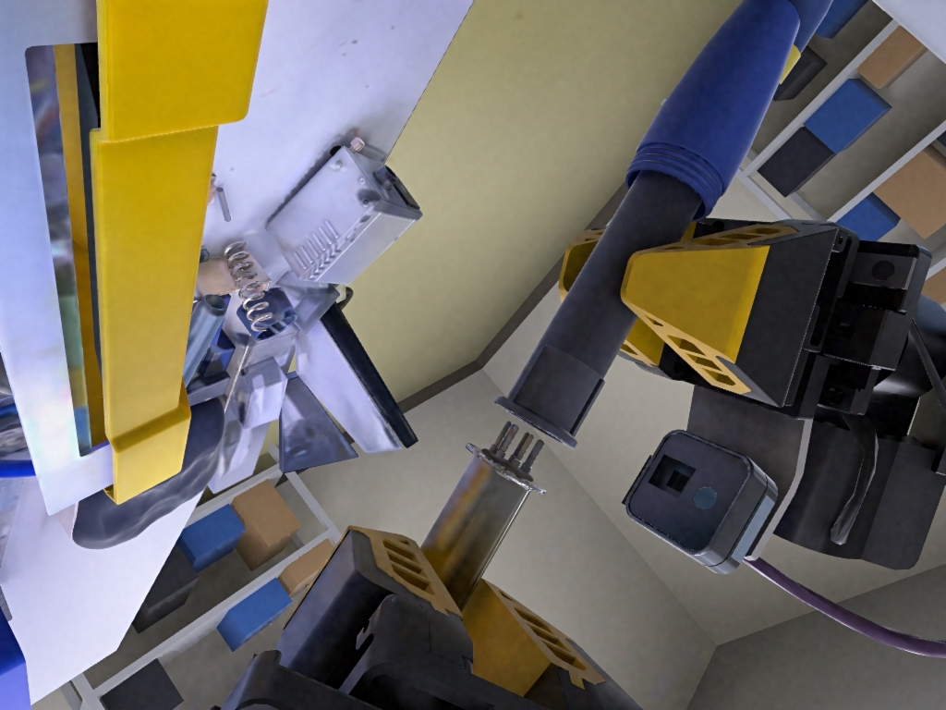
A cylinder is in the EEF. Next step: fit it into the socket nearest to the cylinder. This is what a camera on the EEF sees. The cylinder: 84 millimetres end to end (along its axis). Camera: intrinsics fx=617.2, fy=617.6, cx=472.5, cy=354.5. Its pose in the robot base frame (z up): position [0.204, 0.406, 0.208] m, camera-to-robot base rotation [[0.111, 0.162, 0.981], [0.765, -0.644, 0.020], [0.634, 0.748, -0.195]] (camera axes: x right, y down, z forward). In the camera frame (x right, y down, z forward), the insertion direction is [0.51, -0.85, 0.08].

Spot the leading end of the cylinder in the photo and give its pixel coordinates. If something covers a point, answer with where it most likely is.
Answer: (526, 431)
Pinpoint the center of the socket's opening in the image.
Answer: (533, 425)
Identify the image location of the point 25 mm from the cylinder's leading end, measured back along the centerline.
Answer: (486, 501)
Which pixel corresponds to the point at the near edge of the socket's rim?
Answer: (534, 424)
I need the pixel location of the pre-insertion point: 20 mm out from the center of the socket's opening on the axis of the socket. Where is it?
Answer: (502, 479)
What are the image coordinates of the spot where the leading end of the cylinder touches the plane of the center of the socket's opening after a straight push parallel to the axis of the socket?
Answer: (531, 423)
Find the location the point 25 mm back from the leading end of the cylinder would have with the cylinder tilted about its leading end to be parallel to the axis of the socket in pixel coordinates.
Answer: (486, 501)
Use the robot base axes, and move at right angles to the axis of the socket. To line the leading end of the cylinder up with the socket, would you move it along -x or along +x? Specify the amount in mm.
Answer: Can't tell exactly from this view: probably between 10 mm -x and 16 mm +x. I'd look again from closer, or from another side.
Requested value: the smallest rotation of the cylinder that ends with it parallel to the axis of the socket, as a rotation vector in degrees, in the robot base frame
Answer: [0, 0, -1]
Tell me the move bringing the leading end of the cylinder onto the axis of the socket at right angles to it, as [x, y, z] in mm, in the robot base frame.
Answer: [6.7, 0.2, 0.6]
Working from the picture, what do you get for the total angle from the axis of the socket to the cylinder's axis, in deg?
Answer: 1°
